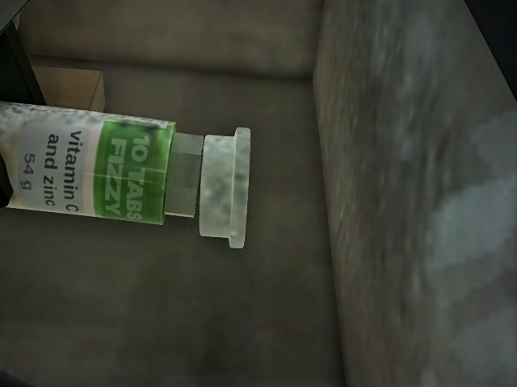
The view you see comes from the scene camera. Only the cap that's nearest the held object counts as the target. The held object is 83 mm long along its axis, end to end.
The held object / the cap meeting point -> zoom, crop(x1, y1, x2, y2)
crop(0, 50, 290, 340)
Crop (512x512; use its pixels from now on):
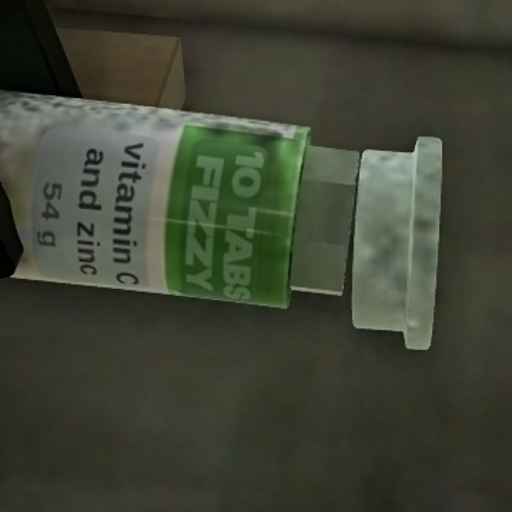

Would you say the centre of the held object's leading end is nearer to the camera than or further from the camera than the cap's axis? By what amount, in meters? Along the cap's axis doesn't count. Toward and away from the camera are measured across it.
Unclear from this view: somewhere between 0.0120 m nearer and 0.0060 m further. I'd look again from closer, or from another side.

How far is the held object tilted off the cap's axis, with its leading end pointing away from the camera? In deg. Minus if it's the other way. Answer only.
3

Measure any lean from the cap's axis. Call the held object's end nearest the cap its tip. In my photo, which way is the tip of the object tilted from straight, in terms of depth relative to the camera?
Away from the camera

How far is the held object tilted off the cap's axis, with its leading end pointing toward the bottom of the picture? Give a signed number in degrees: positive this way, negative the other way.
4

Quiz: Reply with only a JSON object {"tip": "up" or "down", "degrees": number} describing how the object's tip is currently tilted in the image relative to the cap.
{"tip": "down", "degrees": 4}
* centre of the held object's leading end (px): (350, 225)
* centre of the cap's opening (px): (359, 239)
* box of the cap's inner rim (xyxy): [353, 155, 365, 322]
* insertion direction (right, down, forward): [1.00, 0.05, 0.04]
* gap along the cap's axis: 0.0015 m
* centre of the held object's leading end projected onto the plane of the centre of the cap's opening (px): (360, 225)
